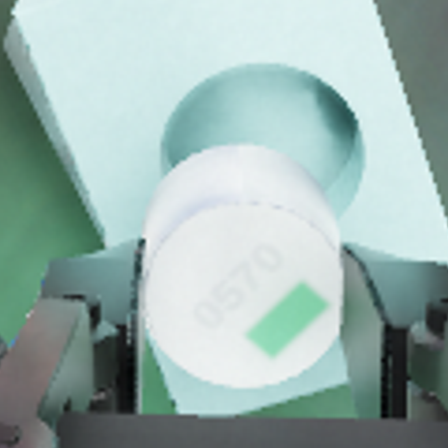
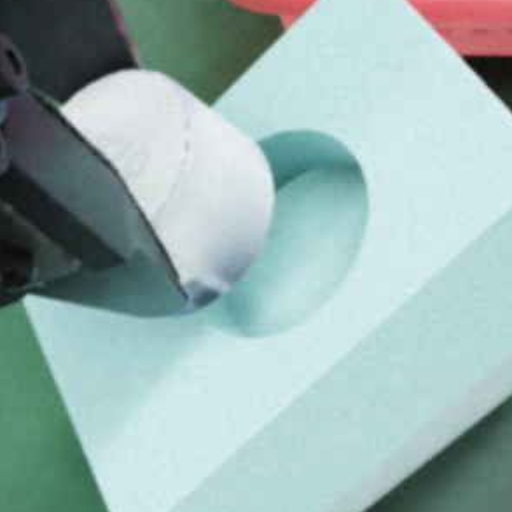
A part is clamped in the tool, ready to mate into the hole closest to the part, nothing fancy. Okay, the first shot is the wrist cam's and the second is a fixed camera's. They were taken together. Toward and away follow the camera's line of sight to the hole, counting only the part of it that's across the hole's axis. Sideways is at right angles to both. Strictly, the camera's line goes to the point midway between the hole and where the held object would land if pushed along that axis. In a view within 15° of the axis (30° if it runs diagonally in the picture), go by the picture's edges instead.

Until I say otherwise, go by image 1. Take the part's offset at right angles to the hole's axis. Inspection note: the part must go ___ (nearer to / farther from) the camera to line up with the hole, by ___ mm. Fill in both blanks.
Nearer to, 10.1 mm
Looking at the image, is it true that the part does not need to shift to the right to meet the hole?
No
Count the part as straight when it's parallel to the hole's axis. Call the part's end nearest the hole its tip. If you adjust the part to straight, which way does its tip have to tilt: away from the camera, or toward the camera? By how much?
Toward the camera, 2.9 degrees
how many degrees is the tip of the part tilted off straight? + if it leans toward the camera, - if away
-2.9°
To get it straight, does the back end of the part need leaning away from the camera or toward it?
Away from the camera
